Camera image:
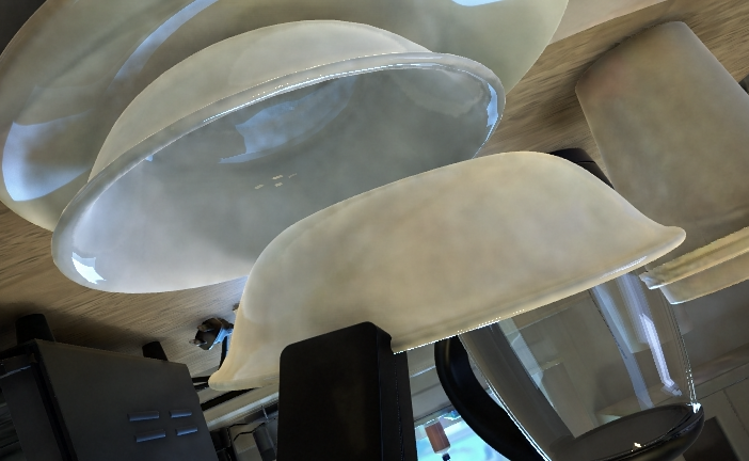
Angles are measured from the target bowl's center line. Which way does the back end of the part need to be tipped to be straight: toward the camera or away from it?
The back end needs to be tipped toward the camera.

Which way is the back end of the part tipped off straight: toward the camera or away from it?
The back end is tipped away from the camera.

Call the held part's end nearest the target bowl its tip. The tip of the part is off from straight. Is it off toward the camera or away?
toward

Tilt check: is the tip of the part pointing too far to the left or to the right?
right

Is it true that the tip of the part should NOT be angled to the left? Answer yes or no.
no

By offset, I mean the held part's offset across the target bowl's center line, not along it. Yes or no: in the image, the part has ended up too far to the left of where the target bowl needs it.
No

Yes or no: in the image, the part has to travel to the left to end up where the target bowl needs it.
Yes
